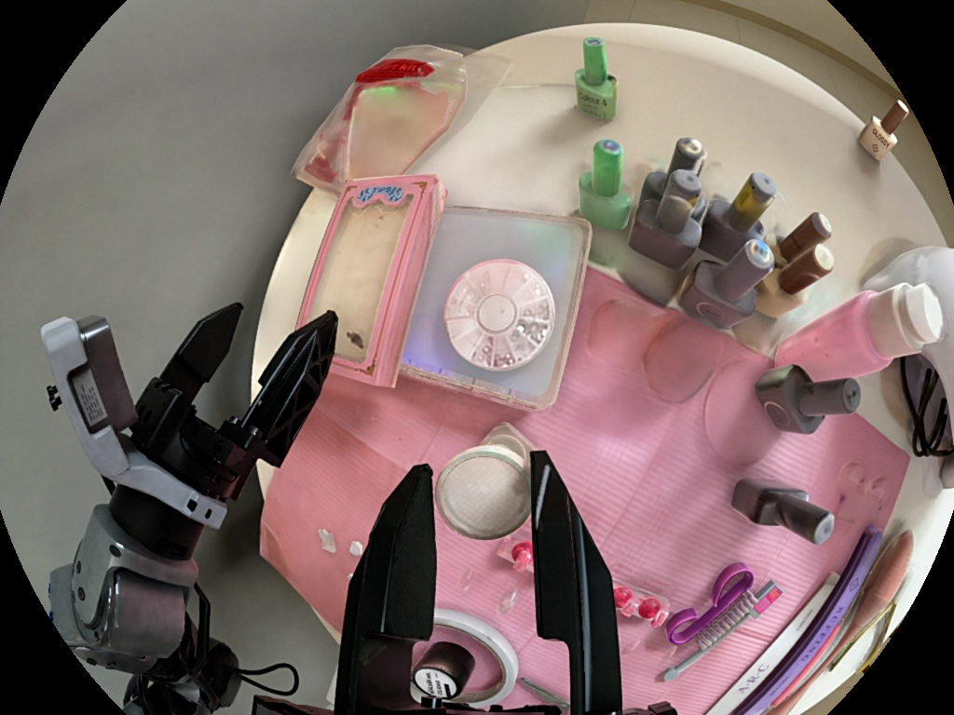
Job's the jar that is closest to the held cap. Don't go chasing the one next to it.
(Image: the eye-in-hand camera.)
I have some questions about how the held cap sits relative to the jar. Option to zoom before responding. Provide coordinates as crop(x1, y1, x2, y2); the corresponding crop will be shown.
crop(430, 360, 630, 560)
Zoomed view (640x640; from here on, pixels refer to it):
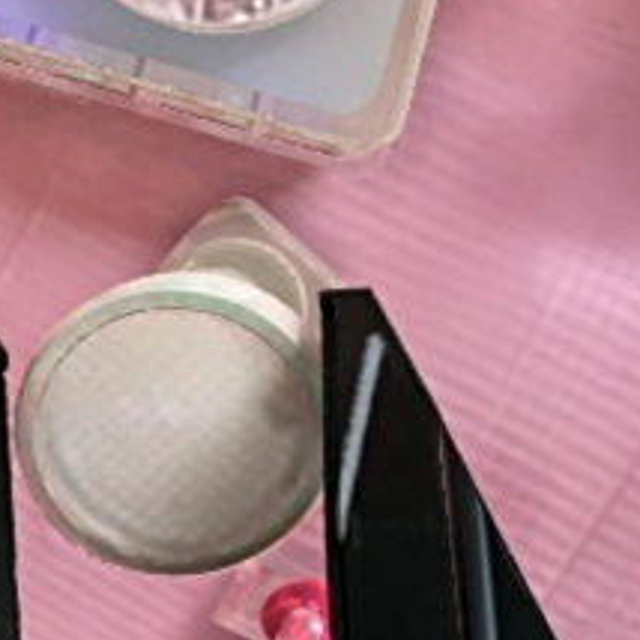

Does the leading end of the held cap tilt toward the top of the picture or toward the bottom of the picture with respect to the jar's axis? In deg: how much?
2° up

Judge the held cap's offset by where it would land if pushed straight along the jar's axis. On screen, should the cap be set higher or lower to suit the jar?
lower

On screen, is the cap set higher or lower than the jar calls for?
higher
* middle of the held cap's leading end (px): [182, 419]
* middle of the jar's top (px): [227, 312]
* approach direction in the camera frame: [0.28, 0.13, 0.95]
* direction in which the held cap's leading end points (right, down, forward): [0.19, 0.09, 0.98]
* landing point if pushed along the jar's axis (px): [301, 305]
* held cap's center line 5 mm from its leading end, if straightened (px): [169, 432]
